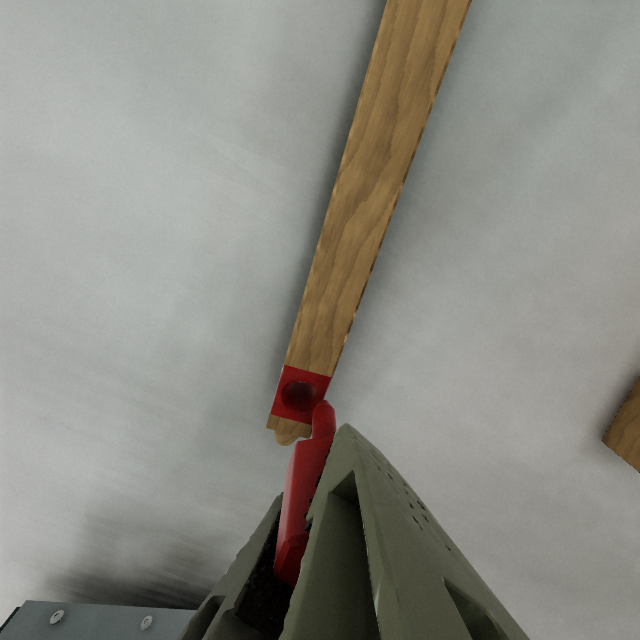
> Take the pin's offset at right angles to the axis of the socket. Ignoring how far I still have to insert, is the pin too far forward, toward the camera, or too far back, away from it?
It's too far back.
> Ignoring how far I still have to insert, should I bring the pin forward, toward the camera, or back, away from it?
I should bring it forward.
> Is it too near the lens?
No
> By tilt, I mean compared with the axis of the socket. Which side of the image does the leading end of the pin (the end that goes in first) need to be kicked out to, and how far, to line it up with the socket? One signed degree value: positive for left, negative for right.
-2°
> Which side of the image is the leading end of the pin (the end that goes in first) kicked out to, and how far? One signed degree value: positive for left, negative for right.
2°
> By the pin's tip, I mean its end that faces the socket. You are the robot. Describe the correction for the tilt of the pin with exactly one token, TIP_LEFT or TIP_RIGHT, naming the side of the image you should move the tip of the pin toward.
TIP_RIGHT
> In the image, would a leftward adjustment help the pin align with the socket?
Yes
